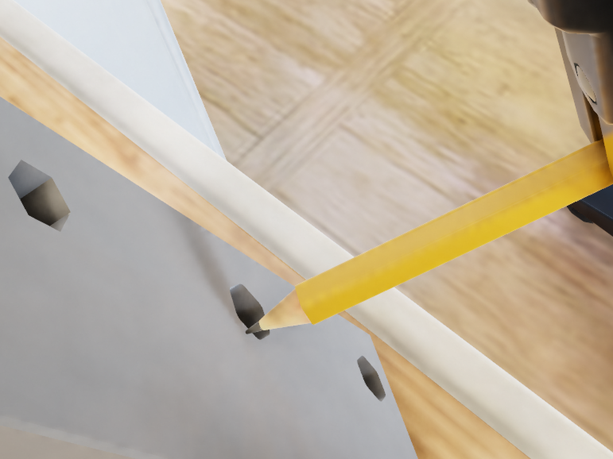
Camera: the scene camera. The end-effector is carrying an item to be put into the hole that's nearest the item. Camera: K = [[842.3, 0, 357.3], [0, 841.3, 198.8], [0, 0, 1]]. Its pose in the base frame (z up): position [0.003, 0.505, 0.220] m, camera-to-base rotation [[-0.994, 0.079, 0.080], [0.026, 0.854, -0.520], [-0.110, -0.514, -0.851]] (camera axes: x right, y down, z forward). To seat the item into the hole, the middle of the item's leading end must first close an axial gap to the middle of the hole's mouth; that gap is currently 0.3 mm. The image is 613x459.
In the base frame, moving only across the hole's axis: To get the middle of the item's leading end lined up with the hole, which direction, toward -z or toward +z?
-z
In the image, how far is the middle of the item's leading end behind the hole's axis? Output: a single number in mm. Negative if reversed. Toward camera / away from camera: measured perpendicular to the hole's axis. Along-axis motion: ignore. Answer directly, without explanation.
-7
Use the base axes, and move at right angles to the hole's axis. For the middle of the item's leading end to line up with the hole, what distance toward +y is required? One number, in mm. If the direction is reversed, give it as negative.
-6
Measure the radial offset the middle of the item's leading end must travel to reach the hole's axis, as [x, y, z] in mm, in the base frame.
[0.3, -6.3, -4.8]
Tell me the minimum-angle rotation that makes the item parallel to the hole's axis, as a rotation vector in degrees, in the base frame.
[-1, 6, 2]
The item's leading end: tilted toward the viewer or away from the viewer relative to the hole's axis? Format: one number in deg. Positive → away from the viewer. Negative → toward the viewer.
-4
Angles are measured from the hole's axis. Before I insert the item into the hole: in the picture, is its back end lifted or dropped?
Dropped
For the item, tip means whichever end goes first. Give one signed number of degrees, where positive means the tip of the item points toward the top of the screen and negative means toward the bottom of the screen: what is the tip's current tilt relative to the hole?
5
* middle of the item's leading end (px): (245, 332)
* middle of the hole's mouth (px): (250, 311)
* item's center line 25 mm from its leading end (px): (375, 271)
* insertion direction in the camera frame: [-0.84, 0.51, 0.21]
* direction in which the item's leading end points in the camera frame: [-0.89, 0.44, 0.14]
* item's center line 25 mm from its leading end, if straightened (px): (367, 261)
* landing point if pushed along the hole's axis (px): (244, 333)
